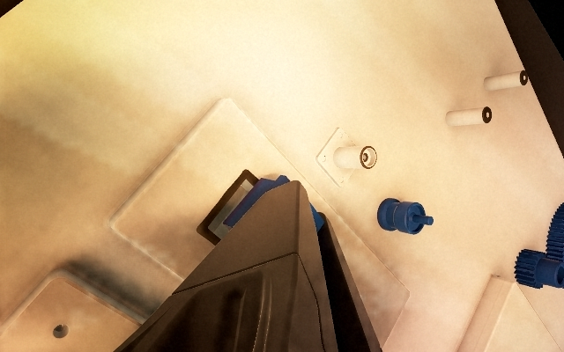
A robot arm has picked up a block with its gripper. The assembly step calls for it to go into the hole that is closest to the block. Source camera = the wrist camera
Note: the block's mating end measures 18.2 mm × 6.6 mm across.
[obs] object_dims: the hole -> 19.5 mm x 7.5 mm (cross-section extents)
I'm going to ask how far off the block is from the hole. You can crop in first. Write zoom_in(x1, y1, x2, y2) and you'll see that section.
zoom_in(180, 150, 310, 280)
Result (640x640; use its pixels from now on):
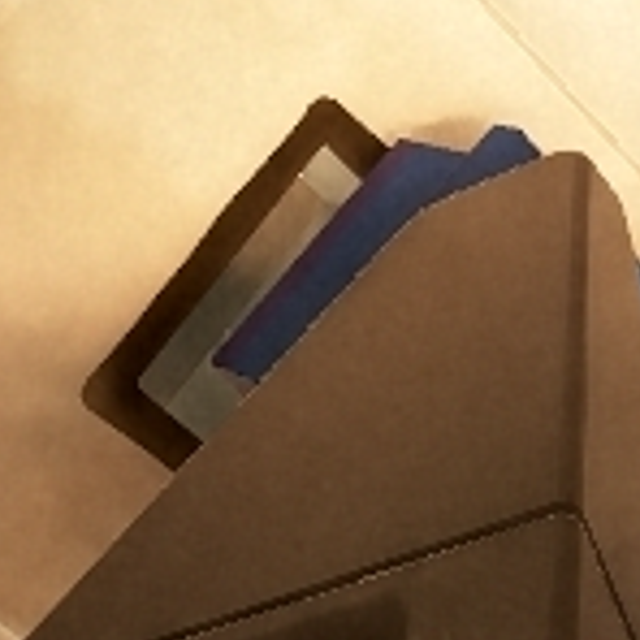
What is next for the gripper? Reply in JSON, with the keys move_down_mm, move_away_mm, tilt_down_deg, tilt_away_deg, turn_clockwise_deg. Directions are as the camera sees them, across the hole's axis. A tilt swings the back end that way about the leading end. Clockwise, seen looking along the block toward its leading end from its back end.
{"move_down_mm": 1.9, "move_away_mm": -1.8, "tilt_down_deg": -3, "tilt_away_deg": -7, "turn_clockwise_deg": -3}
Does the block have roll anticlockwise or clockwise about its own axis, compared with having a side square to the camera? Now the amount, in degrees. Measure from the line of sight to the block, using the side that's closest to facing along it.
clockwise, 25°
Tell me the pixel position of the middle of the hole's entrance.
(273, 295)
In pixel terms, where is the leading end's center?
(338, 281)
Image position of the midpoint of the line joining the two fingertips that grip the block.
(550, 266)
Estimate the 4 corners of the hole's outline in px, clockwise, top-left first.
(326, 139), (402, 213), (218, 456), (132, 384)
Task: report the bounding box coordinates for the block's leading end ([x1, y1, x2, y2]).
[208, 136, 457, 429]
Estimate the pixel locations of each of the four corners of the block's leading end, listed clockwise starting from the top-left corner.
(400, 136), (457, 207), (274, 429), (208, 361)
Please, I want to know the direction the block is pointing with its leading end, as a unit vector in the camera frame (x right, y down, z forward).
[-0.62, -0.12, 0.78]
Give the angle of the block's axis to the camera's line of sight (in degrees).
35°
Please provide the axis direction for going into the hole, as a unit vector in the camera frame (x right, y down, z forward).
[-0.54, -0.04, 0.84]
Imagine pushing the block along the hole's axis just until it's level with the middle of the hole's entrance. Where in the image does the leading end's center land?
(305, 273)
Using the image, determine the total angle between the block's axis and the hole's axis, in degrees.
7°
